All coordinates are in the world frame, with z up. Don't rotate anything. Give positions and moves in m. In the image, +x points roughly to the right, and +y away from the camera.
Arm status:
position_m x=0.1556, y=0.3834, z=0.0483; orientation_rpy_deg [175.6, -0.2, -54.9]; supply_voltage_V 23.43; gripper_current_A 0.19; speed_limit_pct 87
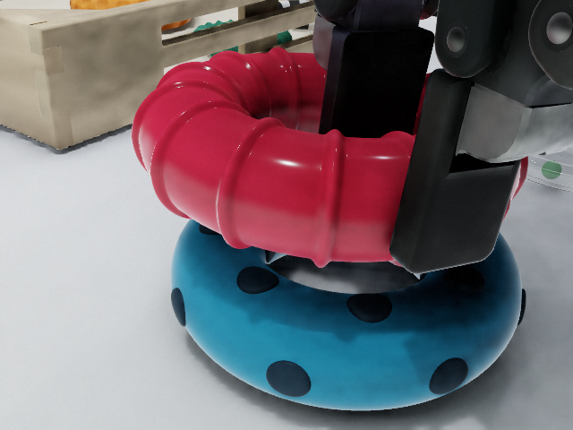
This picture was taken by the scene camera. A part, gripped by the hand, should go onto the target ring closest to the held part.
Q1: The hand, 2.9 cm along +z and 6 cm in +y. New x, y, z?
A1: x=0.1556, y=0.4434, z=0.0773

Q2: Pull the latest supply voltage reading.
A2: 23.43 V

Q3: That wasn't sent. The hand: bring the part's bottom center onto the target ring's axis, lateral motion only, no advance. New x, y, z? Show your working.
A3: Now at x=0.1556, y=0.3834, z=0.0483
Move by x=0.0074, y=0.0021, z=0.0000
x: 0.1556 + 0.0074 = 0.1630
y: 0.3834 + 0.0021 = 0.3855
z: 0.0483 + 0.0000 = 0.0483
So: x=0.1630, y=0.3855, z=0.0483
